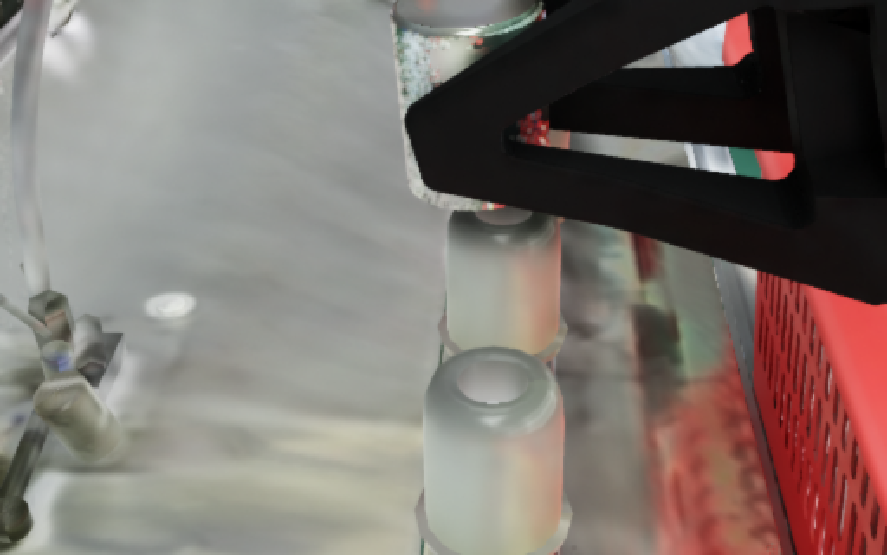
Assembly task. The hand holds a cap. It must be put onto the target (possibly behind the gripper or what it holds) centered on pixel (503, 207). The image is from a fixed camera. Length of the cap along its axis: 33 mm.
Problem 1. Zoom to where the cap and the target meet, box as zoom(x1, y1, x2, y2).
zoom(250, 0, 660, 410)
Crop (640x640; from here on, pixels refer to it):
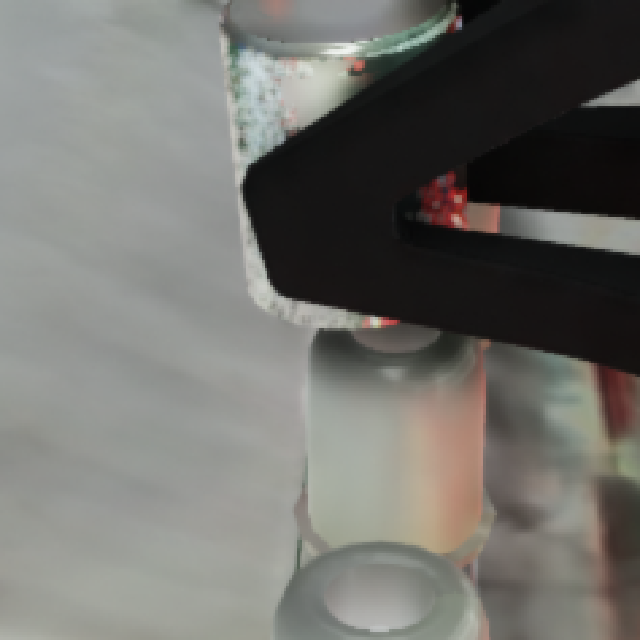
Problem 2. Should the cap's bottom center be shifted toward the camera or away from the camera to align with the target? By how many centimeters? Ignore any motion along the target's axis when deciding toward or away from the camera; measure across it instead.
Toward, 0.3 cm
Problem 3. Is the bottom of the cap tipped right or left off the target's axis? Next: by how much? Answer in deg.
Right, 4°
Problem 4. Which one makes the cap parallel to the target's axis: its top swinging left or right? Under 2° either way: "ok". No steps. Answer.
Right
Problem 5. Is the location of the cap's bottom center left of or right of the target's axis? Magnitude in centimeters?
Left, 0.5 cm
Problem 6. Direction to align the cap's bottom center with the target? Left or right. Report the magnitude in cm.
Right, 0.5 cm
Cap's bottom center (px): [357, 272]
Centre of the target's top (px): [396, 324]
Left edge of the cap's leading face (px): [246, 278]
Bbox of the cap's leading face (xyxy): [246, 221, 469, 329]
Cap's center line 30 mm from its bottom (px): [339, 21]
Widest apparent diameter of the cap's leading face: 224 px
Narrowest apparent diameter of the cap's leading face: 107 px
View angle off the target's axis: 60°
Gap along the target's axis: 0.5 cm
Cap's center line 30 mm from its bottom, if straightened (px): [361, 20]
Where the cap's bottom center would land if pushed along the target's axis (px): [357, 312]
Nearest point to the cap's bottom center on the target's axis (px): [397, 284]
